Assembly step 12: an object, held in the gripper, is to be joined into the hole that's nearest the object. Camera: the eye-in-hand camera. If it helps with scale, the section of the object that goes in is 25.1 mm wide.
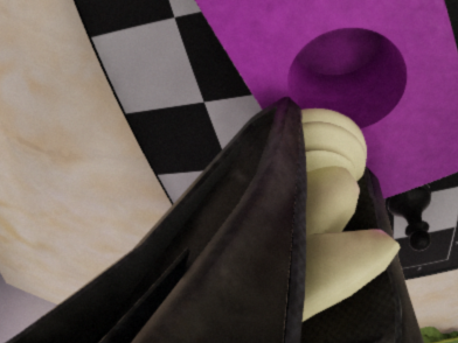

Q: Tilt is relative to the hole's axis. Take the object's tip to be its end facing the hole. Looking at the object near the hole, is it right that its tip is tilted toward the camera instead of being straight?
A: No
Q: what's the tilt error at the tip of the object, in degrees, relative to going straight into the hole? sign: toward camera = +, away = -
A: -1.7°
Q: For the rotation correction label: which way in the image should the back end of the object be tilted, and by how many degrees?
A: Left, 1.7°
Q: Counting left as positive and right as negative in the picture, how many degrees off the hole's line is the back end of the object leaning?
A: -1.7°
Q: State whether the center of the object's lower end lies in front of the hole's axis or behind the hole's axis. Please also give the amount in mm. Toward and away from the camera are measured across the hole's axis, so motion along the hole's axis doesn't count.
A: 16 mm behind
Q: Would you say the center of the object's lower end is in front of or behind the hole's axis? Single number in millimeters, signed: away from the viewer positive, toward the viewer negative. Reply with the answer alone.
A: 16
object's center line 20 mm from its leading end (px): (318, 215)
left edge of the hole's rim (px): (288, 92)
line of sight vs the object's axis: 40.4°
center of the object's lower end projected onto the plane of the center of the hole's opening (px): (311, 143)
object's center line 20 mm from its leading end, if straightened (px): (315, 217)
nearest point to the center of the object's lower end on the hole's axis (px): (349, 90)
